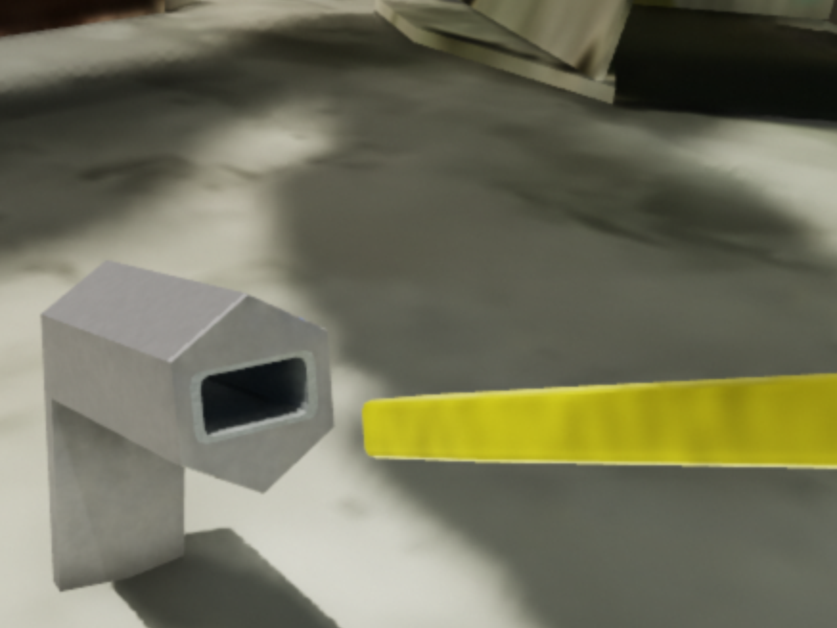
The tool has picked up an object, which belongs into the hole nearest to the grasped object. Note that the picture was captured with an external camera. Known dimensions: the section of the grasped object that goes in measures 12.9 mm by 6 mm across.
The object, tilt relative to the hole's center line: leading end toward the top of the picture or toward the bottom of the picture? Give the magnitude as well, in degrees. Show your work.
Leading end at [397, 425]
50 mm back along its center line: [789, 418]
If it were straight, that would be at [795, 564]
The difference has a component of 133.8 px toward the top of the picture
At about 13.77 px/mm, that's 133.8 / 13.77 = 9.7 mm
Its back end leans asin(9.7 / 50) = 11° that way, so its leading end points toward the bottom of the picture
Answer: 11° down
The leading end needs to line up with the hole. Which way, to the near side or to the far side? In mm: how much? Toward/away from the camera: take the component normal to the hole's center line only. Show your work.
Leading end at [397, 425], hole at [256, 396]
Gap along the axis ≈ 21.0 mm
Pushed straight in, it lands at [296, 390]
Its miss has a component of 35.7 px to the far side
Scale that way ≈ 7.11 px/mm
Offset = 35.7 / 7.11 = 5.0 mm
Answer: 5.0 mm to the near side
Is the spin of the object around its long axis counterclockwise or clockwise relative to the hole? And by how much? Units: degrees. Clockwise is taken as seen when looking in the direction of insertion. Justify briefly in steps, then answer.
Across its leading end, its midline runs from [395, 397] to [399, 453]
Matched to the hole, that would run from [392, 398] to [402, 453]
So it's rolled about 7° clockwise
Answer: 7° clockwise
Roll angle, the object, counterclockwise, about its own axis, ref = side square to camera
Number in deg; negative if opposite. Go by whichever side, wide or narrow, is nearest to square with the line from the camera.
4
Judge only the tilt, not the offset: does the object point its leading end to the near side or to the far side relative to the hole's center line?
Far side
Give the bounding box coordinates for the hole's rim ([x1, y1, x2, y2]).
[199, 355, 309, 438]
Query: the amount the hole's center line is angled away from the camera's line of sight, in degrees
31
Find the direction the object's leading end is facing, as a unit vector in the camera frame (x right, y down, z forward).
[-0.50, 0.05, 0.86]
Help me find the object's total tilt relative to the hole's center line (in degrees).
12
